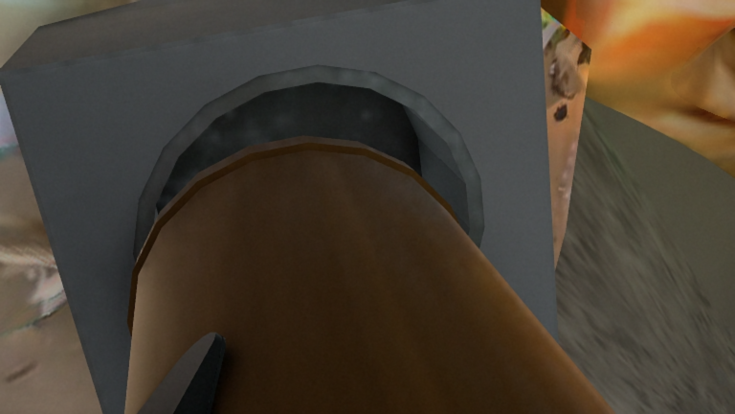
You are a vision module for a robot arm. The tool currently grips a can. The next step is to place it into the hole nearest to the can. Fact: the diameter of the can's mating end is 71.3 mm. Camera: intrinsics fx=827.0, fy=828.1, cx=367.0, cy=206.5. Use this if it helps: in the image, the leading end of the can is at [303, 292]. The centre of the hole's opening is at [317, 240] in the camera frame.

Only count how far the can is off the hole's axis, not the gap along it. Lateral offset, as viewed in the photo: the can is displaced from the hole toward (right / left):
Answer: Left

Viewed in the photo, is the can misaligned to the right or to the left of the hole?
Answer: Left

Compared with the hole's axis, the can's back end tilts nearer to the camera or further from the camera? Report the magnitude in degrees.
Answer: Further, 0.2°

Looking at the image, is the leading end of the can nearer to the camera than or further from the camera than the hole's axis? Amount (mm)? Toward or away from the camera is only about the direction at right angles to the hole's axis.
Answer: Further, 3.9 mm

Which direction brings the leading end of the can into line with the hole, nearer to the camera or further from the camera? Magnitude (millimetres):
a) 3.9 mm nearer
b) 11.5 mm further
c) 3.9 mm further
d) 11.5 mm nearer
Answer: a
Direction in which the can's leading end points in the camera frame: [-0.21, -0.36, 0.91]
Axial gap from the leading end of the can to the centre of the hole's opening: 13.3 mm
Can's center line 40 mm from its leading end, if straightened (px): [339, 396]
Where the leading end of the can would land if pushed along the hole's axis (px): [294, 266]
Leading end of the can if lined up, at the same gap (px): [327, 264]
